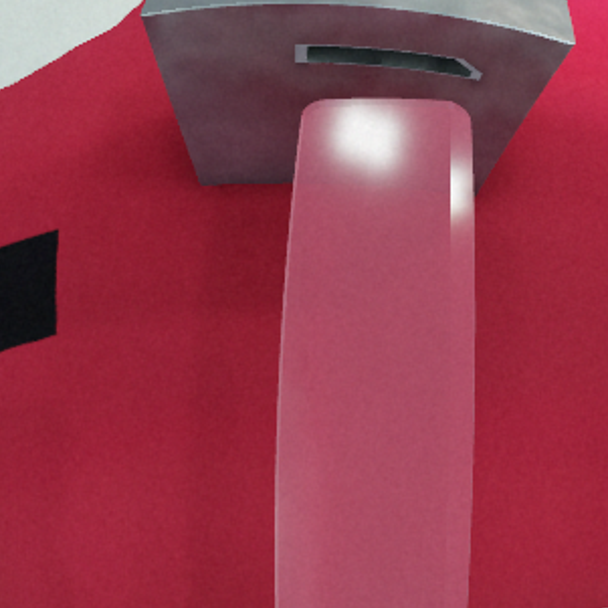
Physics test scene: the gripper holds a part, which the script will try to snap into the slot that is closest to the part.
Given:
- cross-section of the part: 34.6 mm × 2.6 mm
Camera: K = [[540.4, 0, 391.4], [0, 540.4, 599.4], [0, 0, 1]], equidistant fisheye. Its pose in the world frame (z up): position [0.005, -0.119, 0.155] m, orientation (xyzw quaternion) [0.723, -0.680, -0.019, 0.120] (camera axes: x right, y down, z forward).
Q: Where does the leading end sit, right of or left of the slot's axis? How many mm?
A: 0.4 mm left
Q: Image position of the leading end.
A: (387, 102)
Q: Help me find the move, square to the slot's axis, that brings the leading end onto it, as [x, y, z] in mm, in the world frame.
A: [0.0, -0.7, -3.2]
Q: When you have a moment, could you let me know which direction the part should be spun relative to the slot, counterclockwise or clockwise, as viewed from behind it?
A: Clockwise
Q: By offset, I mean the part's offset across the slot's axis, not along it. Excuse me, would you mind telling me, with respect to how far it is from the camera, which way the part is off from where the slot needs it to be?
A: Too near the camera
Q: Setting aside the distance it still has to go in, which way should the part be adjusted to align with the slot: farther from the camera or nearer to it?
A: Farther
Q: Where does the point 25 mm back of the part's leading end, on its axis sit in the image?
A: (383, 189)
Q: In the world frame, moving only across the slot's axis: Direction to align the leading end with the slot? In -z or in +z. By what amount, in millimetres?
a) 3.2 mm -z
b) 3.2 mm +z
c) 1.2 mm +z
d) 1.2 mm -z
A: a
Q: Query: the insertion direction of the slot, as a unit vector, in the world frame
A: [1.00, 0.05, 0.00]
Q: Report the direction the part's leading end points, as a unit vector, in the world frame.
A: [1.00, 0.05, -0.02]
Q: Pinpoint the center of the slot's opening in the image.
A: (390, 58)
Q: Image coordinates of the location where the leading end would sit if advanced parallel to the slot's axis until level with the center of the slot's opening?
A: (389, 49)
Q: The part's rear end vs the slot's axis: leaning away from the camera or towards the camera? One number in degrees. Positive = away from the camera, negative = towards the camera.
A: -1
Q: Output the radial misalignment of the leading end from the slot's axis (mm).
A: 3.3
